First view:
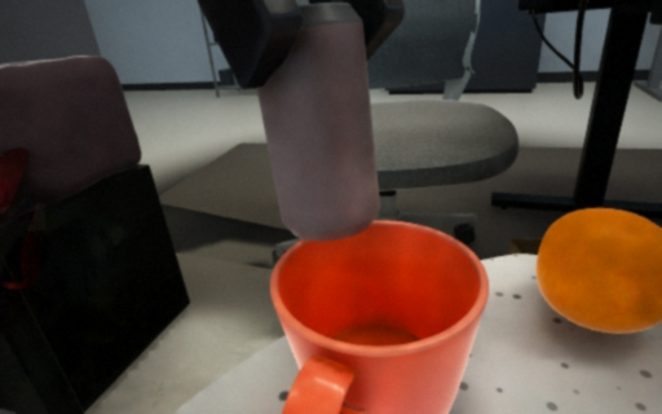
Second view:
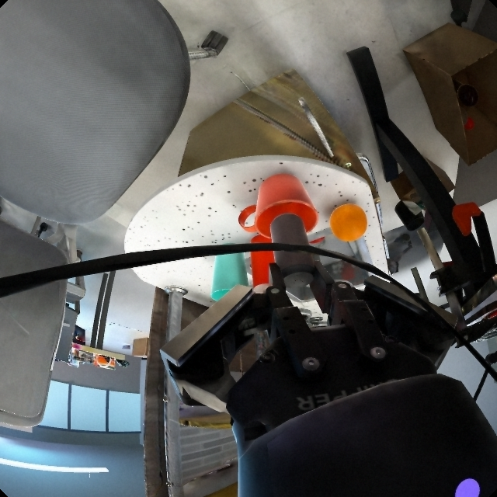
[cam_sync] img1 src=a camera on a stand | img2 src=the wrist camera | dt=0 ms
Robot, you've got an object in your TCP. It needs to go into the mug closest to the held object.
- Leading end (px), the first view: (332, 223)
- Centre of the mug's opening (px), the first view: (376, 271)
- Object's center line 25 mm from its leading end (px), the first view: (319, 135)
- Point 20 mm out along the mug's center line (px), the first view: (374, 205)
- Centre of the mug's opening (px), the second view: (286, 222)
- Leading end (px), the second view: (286, 222)
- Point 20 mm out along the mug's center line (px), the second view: (289, 240)
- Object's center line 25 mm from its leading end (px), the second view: (291, 247)
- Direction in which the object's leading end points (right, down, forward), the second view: [-0.05, -0.79, 0.61]
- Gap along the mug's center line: 1.12 cm
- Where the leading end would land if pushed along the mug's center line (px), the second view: (284, 212)
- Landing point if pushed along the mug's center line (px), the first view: (335, 257)
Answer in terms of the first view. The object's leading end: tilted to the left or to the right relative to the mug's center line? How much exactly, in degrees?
3° right
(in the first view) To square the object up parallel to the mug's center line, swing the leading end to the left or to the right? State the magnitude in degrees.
3° left
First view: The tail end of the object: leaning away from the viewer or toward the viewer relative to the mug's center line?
Away
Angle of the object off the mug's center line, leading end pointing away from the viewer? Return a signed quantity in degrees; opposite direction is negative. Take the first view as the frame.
-5
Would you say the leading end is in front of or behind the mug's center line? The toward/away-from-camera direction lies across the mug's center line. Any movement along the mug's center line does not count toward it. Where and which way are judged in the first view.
Behind
